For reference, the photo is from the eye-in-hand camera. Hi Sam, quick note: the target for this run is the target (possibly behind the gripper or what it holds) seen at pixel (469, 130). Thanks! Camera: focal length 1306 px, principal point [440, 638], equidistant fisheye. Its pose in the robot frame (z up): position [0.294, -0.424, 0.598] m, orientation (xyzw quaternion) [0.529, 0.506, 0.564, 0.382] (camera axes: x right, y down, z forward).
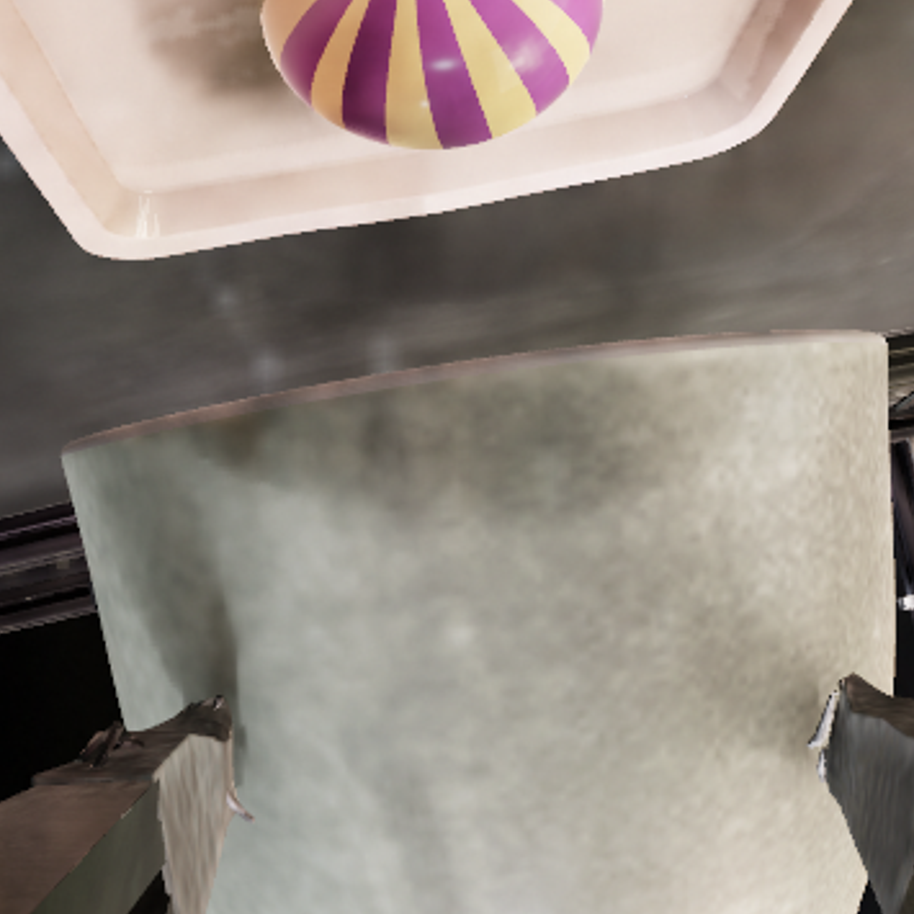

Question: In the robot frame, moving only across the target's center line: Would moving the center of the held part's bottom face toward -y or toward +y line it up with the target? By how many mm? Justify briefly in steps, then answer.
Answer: Move to the right ≈ 8.1 mm, along [-0.26, 0.97, 0.00]
Move away from the viewer ≈ -2.4 mm, along [0.97, 0.26, 0.00]
y: 8.1 × 0.97 + -2.4 × 0.26 = 7.2 mm
Final answer: 7.2 mm +y

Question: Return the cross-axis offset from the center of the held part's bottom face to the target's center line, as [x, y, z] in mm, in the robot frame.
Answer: [-4.4, 7.2, 0.0]

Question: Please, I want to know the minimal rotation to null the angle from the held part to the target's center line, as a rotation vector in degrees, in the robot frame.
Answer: [-2, -13, 0]

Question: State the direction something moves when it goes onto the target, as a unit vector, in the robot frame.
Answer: [0.00, 0.00, -1.00]

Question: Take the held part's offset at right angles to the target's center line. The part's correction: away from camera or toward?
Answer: Toward the camera.

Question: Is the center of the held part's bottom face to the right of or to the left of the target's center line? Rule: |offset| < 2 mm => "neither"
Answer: left

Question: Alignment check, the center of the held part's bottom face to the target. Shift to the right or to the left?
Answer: right

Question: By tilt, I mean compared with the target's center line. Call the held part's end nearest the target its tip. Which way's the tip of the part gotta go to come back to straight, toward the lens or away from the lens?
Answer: Away

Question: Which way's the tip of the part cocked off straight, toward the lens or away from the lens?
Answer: Toward

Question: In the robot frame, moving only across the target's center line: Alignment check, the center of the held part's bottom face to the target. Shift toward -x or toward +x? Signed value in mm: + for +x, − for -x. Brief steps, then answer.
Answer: Move to the right ≈ 8.1 mm, along [-0.26, 0.97, 0.00]
Move away from the viewer ≈ -2.4 mm, along [0.97, 0.26, 0.00]
x: 8.1 × -0.26 + -2.4 × 0.97 = -4.4 mm
Final answer: -4.4
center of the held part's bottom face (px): [476, 381]
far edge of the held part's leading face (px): [492, 394]
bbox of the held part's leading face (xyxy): [64, 324, 882, 439]
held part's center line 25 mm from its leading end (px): [497, 543]
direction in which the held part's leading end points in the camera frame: [-0.13, -0.98, -0.14]
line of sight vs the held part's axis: 87 degrees
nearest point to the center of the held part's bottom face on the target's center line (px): [527, 365]
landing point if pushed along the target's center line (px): [421, 148]
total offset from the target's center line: 8.4 mm
